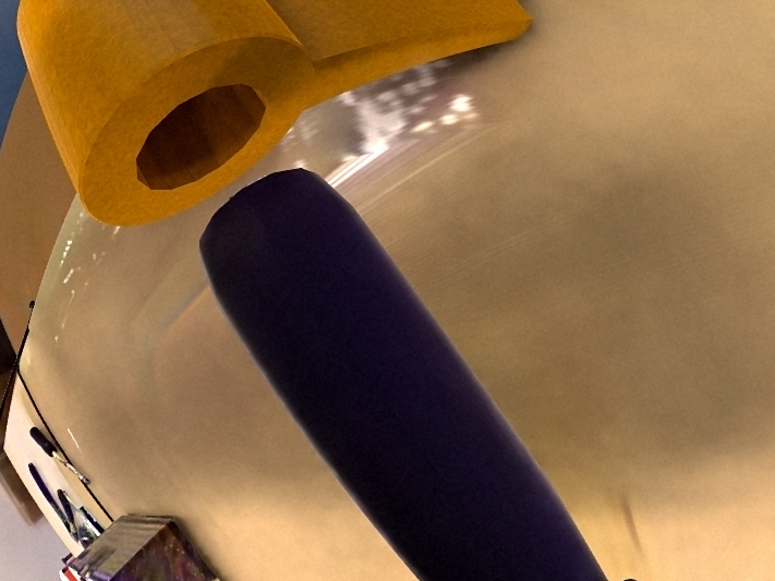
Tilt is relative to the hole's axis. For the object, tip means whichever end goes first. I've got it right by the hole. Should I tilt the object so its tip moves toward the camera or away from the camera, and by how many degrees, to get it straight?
Tip toward the camera, 7°
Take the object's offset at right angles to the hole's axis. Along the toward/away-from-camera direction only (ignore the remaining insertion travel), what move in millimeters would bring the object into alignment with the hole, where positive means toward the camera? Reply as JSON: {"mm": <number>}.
{"mm": -7}
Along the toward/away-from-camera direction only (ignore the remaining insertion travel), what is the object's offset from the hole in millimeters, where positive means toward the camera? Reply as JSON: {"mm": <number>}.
{"mm": 7}
